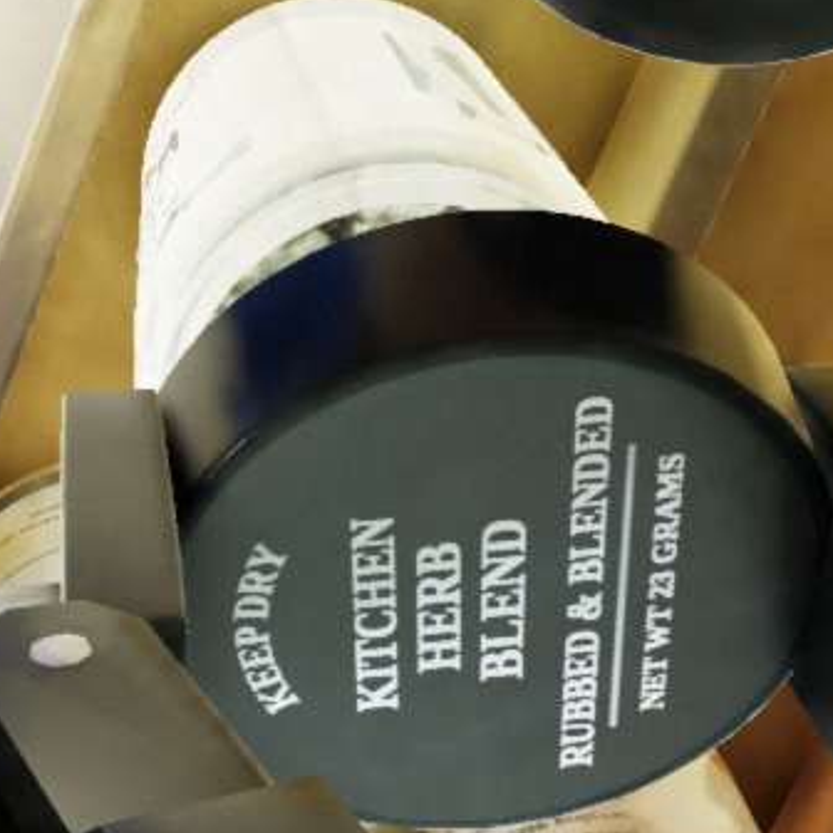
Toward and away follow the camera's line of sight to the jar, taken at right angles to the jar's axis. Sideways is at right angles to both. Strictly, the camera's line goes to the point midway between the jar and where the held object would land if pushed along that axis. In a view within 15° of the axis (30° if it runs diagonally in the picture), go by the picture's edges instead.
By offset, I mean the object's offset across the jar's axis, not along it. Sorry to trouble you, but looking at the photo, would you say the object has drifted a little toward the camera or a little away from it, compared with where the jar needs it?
toward
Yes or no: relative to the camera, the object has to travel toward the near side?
No
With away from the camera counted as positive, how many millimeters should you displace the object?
3.3 mm
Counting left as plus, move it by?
2.3 mm
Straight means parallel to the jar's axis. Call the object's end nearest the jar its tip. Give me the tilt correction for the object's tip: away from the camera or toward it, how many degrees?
Away from the camera, 20.7°
